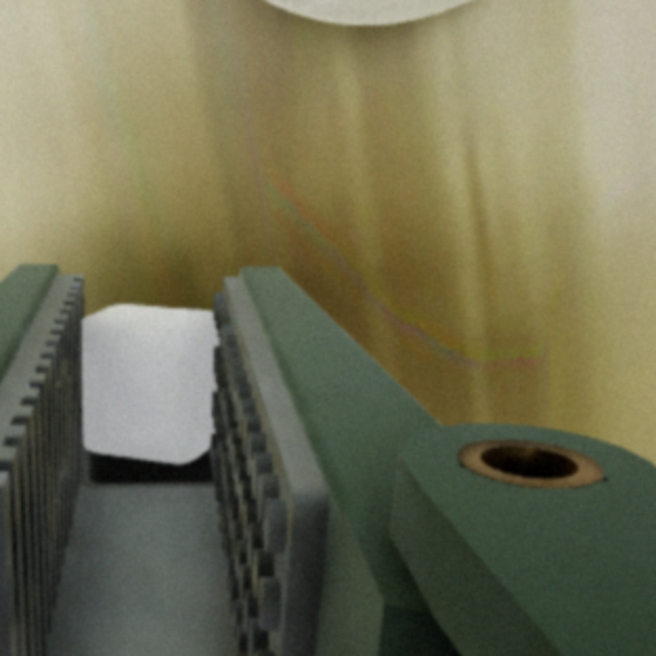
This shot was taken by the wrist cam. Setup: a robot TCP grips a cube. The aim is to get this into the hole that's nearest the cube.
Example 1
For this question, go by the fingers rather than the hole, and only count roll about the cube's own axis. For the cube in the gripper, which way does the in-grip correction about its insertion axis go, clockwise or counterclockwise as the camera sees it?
counterclockwise

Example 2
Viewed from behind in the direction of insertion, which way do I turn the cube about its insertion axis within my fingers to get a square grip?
Anticlockwise

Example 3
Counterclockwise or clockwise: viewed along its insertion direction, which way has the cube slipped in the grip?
It has slipped clockwise in the grip.

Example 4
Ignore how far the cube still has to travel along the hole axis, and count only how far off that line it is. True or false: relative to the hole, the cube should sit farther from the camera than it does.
True

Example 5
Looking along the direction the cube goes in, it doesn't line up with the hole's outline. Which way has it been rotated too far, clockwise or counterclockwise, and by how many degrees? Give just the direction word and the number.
clockwise 24

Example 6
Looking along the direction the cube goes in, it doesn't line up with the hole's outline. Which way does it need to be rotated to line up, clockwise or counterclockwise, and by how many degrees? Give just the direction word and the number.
counterclockwise 24

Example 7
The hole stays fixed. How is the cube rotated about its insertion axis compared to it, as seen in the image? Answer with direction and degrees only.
clockwise 24 degrees

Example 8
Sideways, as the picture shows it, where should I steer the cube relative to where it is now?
Further right

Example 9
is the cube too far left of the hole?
yes
